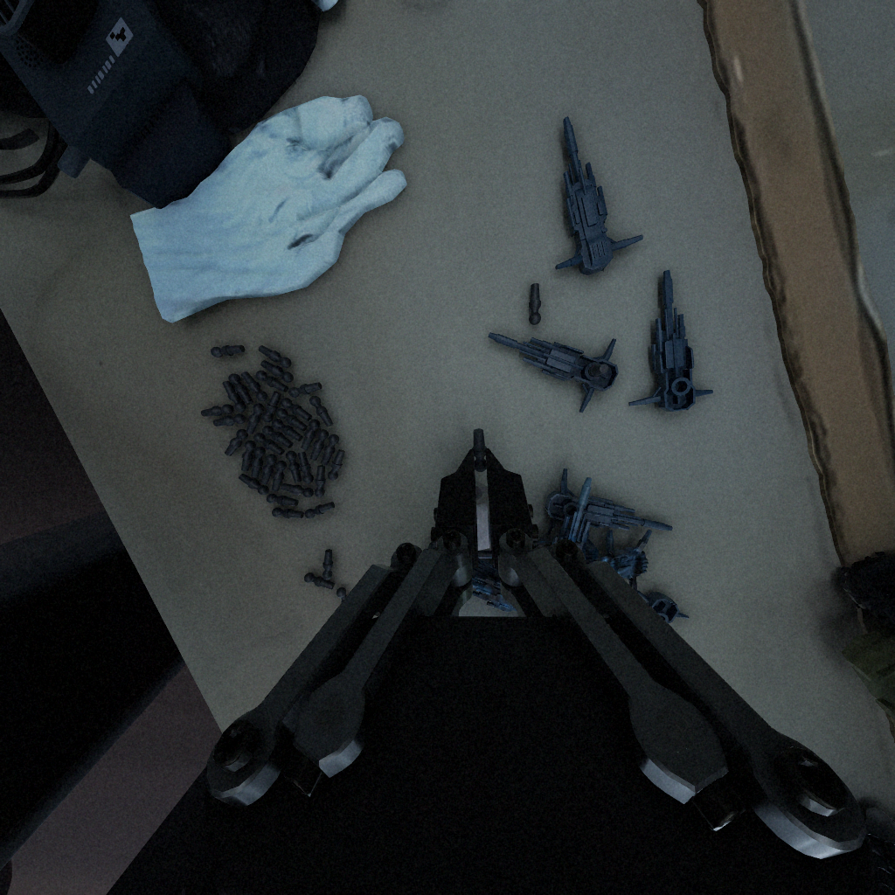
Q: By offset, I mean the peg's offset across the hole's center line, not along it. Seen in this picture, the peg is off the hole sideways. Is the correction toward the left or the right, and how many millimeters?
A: Toward the left, 6 mm
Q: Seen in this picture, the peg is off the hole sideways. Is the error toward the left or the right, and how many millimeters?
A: Toward the right, 6 mm
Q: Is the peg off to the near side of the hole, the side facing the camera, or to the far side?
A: far
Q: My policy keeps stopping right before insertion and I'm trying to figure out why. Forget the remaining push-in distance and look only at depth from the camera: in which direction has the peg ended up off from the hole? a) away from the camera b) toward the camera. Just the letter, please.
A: a
